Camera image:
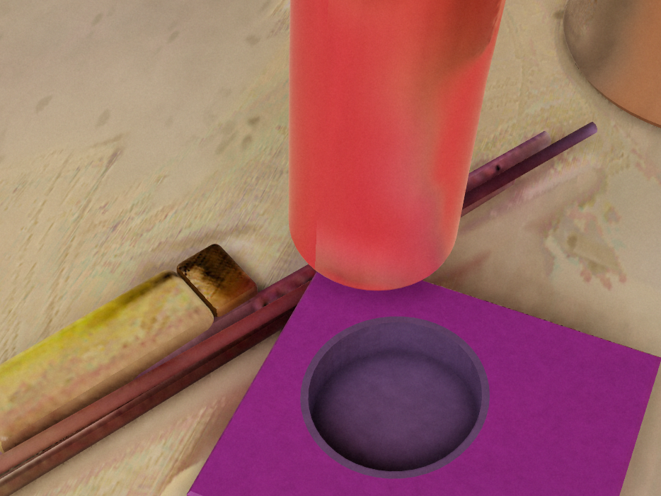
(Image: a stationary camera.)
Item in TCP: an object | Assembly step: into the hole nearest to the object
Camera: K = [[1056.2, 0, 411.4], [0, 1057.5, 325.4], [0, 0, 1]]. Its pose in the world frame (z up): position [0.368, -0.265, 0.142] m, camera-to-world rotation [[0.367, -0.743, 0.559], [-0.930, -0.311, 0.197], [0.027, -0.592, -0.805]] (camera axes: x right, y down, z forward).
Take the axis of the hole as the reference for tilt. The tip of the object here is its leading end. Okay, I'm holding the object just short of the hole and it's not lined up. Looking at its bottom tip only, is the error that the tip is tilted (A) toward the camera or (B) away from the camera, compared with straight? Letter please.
B

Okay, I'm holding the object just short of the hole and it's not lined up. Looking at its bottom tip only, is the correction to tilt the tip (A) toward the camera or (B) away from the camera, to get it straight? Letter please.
A

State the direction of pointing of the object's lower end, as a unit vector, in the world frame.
[0.00, 0.09, -1.00]

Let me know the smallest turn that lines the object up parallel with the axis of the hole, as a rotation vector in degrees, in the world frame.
[-5, 0, 0]

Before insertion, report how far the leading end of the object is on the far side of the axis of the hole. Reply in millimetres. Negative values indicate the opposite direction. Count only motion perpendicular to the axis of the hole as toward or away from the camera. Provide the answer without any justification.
+28

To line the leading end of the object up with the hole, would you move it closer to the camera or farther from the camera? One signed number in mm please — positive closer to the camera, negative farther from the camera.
+28

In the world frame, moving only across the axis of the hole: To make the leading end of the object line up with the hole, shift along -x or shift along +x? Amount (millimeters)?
-x, 24 mm

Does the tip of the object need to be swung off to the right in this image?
Yes.

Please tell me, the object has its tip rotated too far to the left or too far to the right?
Too far to the left.

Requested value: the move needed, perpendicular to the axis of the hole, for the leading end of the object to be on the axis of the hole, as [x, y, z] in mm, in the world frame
[-24.2, -15.4, 0.0]

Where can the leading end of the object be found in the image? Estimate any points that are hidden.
(373, 224)

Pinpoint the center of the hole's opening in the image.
(395, 393)

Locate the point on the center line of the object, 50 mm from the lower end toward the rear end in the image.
(396, 44)

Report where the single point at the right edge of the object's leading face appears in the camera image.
(458, 230)

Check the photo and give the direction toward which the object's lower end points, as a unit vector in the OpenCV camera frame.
[-0.11, 0.56, 0.82]

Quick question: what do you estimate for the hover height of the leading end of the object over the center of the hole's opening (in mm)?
24 mm

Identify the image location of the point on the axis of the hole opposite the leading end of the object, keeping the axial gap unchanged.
(397, 329)

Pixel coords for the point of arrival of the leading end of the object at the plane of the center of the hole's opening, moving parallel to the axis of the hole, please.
(373, 291)
